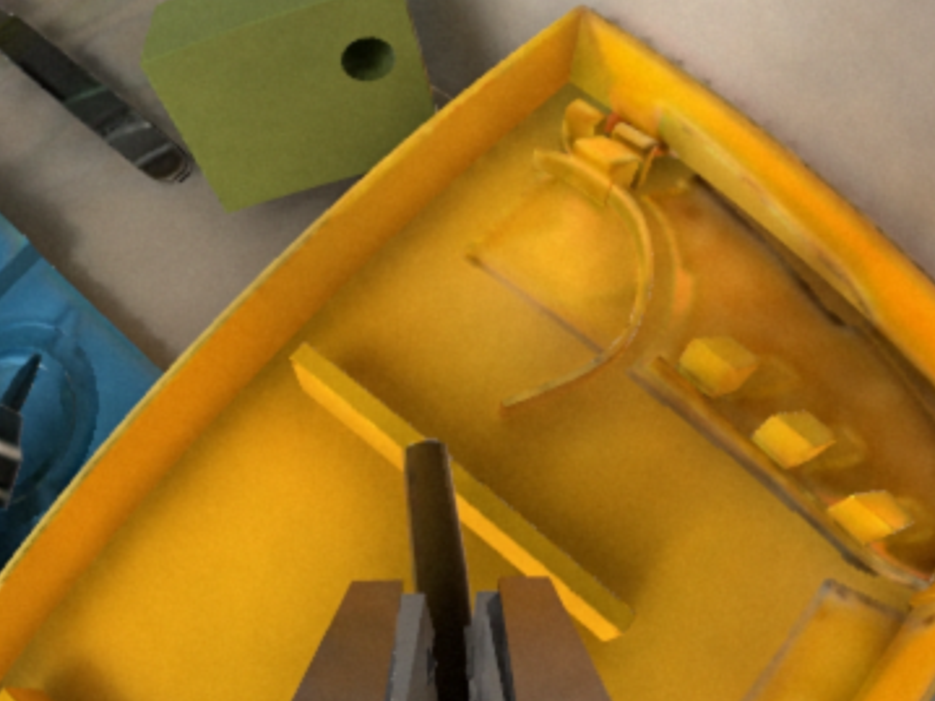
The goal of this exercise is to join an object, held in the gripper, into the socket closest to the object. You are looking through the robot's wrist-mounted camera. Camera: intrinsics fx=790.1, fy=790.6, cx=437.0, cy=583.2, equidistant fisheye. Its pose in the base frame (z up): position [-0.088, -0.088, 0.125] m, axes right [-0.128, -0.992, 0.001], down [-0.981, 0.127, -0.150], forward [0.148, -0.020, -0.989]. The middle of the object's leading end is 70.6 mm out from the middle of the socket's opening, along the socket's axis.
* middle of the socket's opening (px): (368, 59)
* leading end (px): (424, 446)
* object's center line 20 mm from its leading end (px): (448, 643)
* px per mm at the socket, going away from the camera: 5.2
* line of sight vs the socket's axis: 31 degrees
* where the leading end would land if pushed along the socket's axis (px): (371, 69)
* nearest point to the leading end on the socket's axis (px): (420, 436)
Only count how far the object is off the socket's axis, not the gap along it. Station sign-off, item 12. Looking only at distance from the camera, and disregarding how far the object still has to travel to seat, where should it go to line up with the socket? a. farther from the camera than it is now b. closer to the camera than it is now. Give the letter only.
b
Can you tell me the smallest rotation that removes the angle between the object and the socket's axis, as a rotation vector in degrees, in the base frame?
[0, 11, 0]
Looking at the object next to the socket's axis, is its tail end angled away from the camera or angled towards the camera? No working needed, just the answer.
away
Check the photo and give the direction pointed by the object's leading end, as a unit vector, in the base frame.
[1.00, -0.01, -0.03]
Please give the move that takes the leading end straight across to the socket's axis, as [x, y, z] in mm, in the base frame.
[0.4, 0.3, 1.8]
